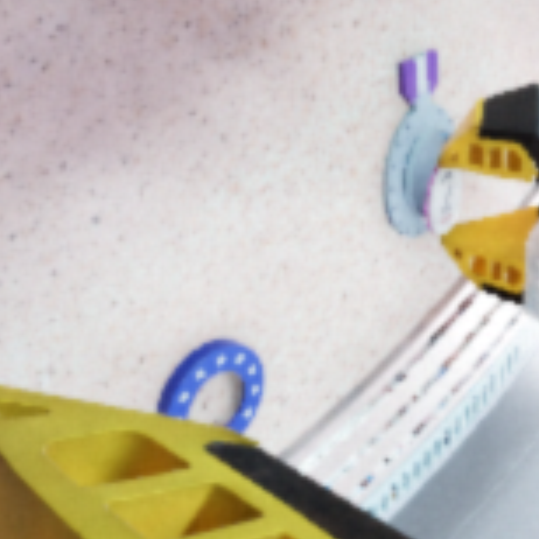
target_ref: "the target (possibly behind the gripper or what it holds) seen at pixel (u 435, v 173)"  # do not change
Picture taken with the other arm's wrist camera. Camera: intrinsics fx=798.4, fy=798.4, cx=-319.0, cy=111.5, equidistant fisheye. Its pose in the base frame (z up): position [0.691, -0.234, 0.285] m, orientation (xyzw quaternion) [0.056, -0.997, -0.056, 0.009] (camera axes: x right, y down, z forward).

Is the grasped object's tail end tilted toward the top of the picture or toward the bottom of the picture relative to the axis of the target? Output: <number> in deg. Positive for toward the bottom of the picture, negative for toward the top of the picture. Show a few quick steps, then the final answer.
Leading end at (441, 195)
10 mm back along its center line: (456, 198)
If it were straight, that would be at (455, 199)
The difference has a component of 0.9 px toward the top of the picture
At about 1.96 px/mm, that's 0.9 / 1.96 = 0.5 mm
Its tail end leans asin(0.5 / 10) = 3° that way, so its leading end points toward the bottom of the picture
=> -3
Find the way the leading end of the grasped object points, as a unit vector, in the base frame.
[0.09, 0.04, -0.99]
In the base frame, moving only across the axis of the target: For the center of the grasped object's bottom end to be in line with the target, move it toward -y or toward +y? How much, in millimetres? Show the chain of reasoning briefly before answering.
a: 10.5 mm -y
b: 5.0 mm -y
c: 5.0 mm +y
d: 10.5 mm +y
Move toward the bottom of the picture ≈ -10.3 mm, along [0.06, 1.00, 0.00]
Move further from the camera ≈ -4.0 mm, along [-1.00, 0.06, 0.00]
y: -10.3 × 1.0 + -4.0 × 0.06 = -10.5 mm
=> a
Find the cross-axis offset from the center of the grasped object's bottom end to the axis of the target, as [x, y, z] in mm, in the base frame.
[3.4, -10.5, 0.0]
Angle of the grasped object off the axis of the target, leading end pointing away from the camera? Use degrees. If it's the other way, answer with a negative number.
-5
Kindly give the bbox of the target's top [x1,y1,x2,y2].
[411, 128, 457, 218]
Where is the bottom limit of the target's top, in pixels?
(425, 218)
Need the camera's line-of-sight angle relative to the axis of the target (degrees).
56
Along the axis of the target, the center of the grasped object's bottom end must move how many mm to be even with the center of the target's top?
Hard to tell at this size: about 0 to 47 mm. A closer look would help.
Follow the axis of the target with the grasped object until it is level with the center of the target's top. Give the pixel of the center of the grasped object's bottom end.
(435, 194)
